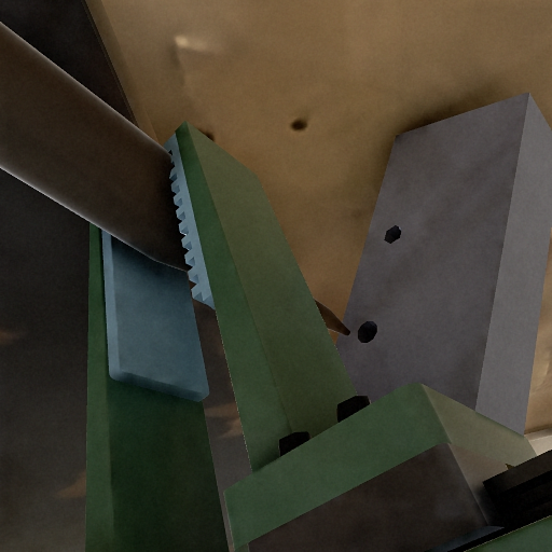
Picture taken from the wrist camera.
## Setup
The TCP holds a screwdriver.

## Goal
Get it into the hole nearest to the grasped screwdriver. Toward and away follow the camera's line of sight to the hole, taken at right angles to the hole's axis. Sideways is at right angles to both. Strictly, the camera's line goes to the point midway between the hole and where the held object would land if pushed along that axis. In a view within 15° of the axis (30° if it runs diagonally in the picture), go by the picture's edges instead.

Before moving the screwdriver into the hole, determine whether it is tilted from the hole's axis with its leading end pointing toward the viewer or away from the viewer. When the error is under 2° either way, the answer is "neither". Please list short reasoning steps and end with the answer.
If it were straight, the screwdriver would be seen about 45° from end-on
It's seen about 45° from end-on
Its tail end leans 45 - 45 = 0°
Final answer: neither
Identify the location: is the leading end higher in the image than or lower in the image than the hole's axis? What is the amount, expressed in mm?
3.6 mm lower
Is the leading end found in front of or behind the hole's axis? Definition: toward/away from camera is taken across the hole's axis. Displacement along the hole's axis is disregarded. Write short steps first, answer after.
Leading end at (347, 332), hole at (367, 331)
Gap along the axis ≈ 1.2 mm
Pushed straight in, it lands at (350, 334)
Its miss has a component of 12.6 px away from the viewer
Scale that way ≈ 2.39 px/mm
Offset = 12.6 / 2.39 = 5.3 mm
Final answer: behind
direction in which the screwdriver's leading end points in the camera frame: [0.67, 0.47, 0.57]
